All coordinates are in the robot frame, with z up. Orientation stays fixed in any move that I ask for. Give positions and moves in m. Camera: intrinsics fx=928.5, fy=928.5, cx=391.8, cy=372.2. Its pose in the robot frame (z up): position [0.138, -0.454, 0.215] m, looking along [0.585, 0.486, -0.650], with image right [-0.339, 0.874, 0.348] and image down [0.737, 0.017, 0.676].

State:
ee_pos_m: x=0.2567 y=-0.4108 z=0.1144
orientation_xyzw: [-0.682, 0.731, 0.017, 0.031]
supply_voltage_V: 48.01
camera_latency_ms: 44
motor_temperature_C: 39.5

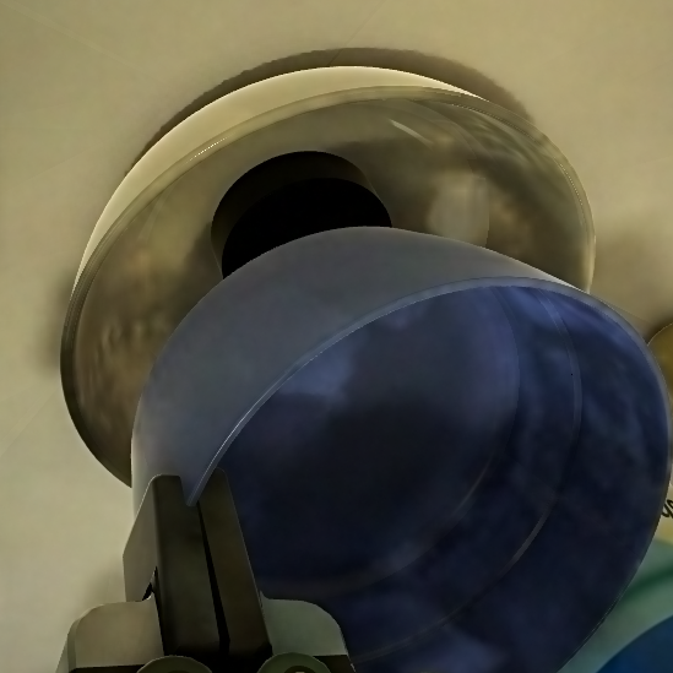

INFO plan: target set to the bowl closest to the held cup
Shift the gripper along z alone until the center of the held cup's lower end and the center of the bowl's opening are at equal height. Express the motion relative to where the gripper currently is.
x=0.0000 y=0.0000 z=-0.0280
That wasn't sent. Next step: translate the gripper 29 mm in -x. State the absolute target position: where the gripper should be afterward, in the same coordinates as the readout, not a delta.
x=0.2277 y=-0.4108 z=0.1144
